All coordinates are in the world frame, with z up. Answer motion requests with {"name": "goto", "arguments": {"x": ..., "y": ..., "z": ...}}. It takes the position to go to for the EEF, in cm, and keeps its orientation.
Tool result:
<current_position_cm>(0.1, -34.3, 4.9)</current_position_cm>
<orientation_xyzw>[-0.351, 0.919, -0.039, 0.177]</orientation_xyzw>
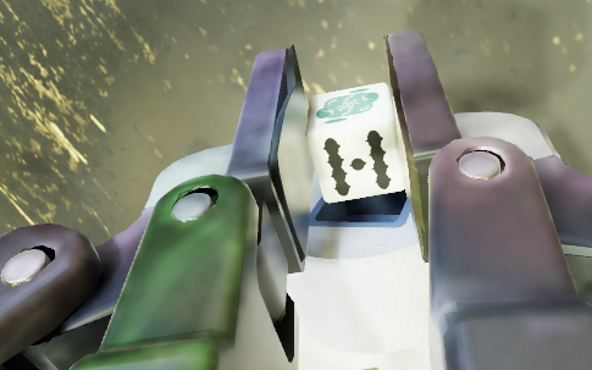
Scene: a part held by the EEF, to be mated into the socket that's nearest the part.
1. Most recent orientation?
[-0.351, 0.919, -0.039, 0.177]
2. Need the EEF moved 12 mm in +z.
{"name": "goto", "arguments": {"x": 0.1, "y": -34.3, "z": 6.1}}
